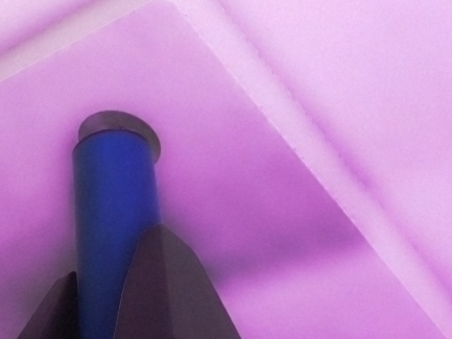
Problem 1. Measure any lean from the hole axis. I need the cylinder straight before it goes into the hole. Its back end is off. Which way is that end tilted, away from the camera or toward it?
Away from the camera.
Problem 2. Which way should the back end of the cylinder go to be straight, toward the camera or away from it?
Toward the camera, by 2°.
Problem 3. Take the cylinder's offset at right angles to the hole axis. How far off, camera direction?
2.8 mm too close to the camera.
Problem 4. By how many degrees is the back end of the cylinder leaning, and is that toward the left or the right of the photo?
19°, toward the right.
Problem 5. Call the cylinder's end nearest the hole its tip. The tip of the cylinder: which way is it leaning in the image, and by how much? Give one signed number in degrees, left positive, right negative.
19°
